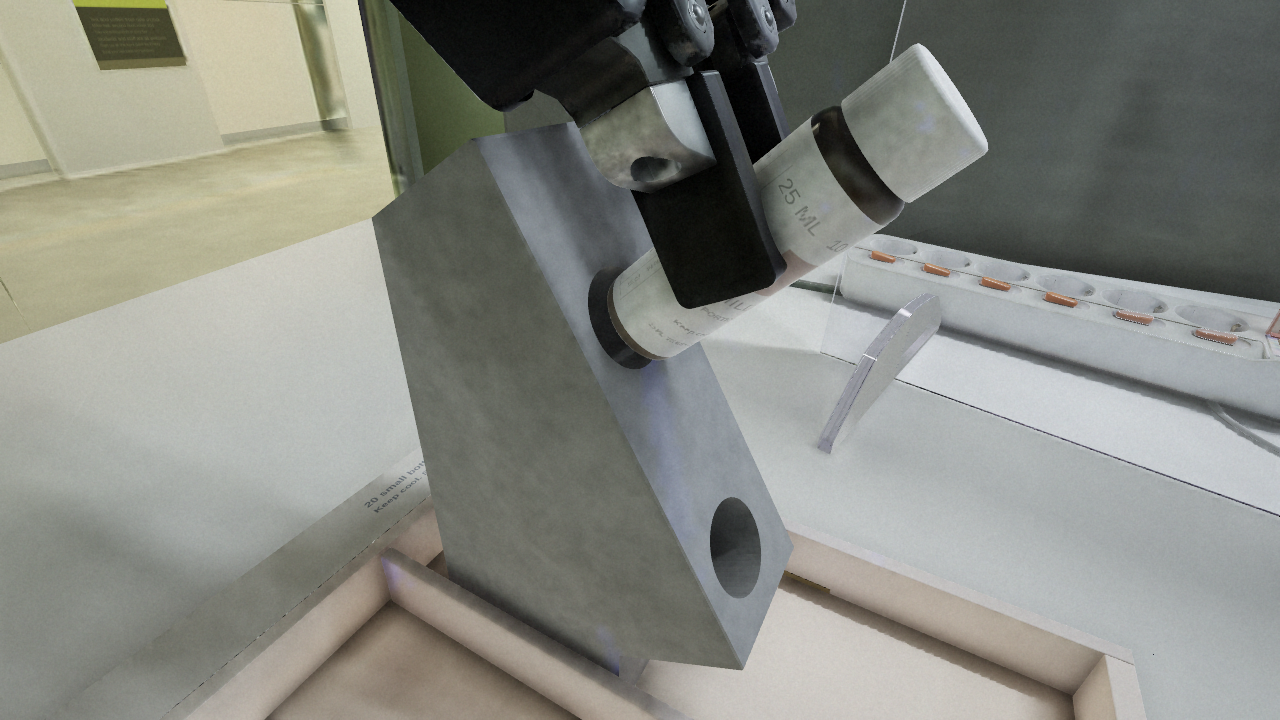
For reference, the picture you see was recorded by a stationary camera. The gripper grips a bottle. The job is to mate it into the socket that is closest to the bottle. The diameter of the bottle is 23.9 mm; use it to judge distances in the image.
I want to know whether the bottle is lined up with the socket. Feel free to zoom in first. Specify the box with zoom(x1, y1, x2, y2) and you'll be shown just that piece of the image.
zoom(520, 0, 1080, 560)
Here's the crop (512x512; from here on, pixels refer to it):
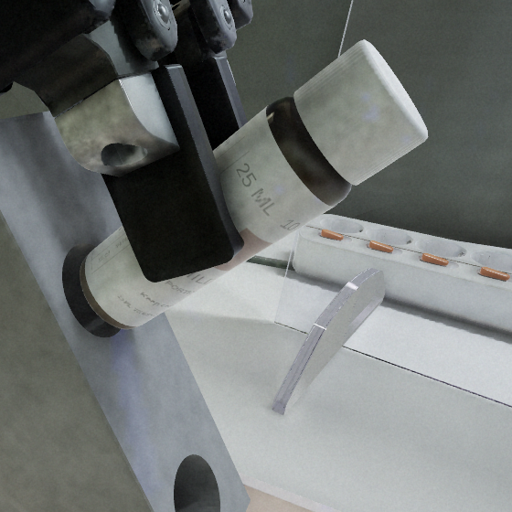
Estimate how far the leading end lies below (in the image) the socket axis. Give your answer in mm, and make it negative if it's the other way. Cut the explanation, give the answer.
2
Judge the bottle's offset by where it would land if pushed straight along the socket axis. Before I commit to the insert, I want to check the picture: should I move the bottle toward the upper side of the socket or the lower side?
Move it toward the upper side in the picture.
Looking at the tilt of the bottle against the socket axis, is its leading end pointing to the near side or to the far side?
Far side
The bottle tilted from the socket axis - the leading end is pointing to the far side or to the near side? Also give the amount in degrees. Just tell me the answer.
3 deg to the far side
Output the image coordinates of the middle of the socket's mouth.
(96, 290)
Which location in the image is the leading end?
(111, 292)
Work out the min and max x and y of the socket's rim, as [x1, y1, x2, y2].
[62, 243, 127, 337]
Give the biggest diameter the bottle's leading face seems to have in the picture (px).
86
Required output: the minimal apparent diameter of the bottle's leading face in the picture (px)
52
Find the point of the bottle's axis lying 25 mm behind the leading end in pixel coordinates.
(178, 244)
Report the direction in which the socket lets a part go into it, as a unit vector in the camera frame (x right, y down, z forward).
[-0.76, 0.23, 0.61]
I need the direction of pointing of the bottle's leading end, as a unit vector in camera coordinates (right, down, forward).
[-0.64, 0.42, 0.64]
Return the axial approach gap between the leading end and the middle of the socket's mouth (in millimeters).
4
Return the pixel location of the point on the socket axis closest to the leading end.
(107, 286)
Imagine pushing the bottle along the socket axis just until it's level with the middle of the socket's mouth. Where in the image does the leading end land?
(100, 296)
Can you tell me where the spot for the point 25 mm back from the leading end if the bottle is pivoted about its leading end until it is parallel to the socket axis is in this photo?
(189, 264)
